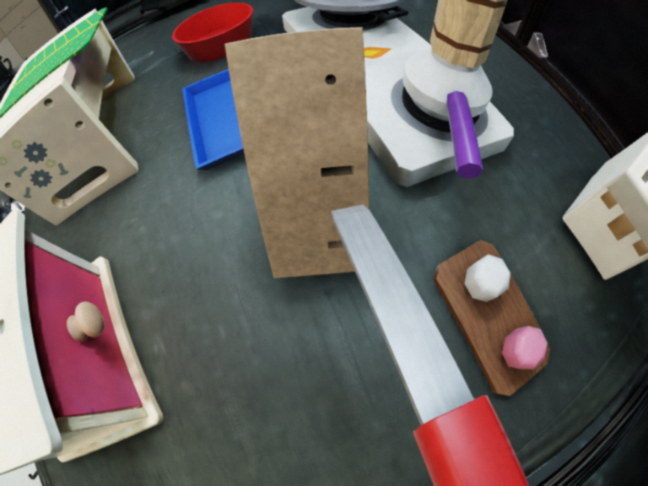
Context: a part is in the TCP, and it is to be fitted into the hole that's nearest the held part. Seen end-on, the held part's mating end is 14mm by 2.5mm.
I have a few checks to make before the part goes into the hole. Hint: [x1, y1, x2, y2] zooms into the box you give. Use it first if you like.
[250, 110, 440, 300]
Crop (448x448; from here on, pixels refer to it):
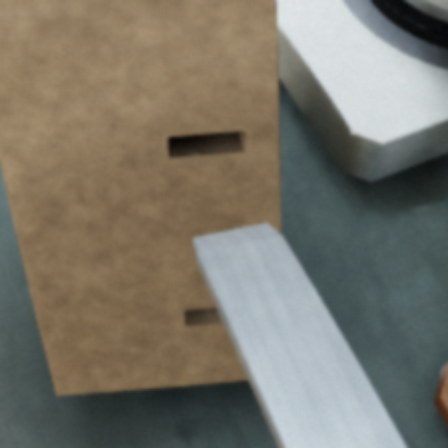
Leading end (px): (230, 231)
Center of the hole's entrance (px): (207, 144)
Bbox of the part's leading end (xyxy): [191, 221, 269, 242]
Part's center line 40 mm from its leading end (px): (332, 426)
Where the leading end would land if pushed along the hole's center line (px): (211, 135)
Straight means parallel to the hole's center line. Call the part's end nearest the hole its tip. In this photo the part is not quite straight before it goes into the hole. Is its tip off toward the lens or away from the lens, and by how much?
Toward the lens, 9°
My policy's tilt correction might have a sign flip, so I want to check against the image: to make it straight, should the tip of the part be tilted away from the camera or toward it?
The tip should be tilted away from the camera.
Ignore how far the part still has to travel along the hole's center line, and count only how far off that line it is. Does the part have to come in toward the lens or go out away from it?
out
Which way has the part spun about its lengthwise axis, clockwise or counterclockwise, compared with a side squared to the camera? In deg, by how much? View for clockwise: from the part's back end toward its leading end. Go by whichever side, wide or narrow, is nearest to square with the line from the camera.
Clockwise, 21°
